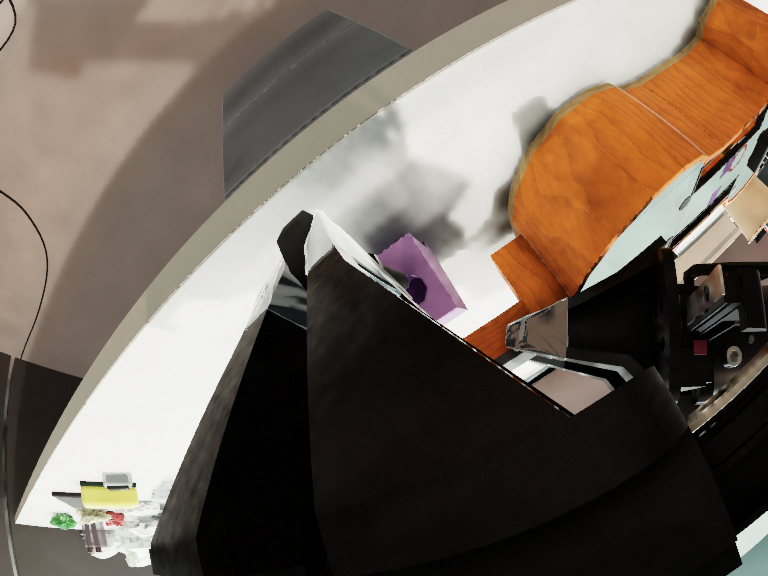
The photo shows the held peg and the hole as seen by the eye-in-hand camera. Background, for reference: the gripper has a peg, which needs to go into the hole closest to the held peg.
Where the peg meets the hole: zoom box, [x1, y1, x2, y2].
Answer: [350, 220, 450, 320]
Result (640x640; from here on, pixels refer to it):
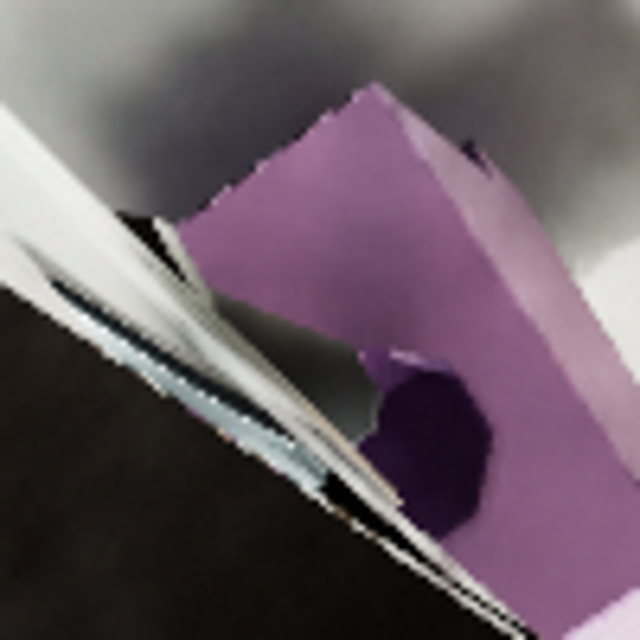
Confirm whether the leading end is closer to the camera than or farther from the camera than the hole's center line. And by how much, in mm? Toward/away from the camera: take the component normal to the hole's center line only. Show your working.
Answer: Leading end at (344, 407), hole at (389, 453)
Gap along the axis ≈ 2.1 mm
Pushed straight in, it lands at (354, 410)
Its miss has a component of 45.7 px farther from the camera
Scale that way ≈ 15.46 px/mm
Offset = 45.7 / 15.46 = 3.0 mm
Answer: 3.0 mm farther
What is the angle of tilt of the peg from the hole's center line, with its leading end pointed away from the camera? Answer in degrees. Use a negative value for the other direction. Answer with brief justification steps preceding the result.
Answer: Leading end at (344, 407)
10 mm back along its center line: (274, 384)
If it were straight, that would be at (291, 390)
The difference has a component of 17.6 px farther from the camera
At about 16.54 px/mm, that's 17.6 / 16.54 = 1.1 mm
Its tail end leans asin(1.1 / 10) = 6° that way, so its leading end points closer to the camera
Answer: -6
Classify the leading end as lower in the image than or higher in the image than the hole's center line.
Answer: higher
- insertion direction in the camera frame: [0.36, 0.08, 0.93]
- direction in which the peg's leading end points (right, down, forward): [0.45, 0.12, 0.89]
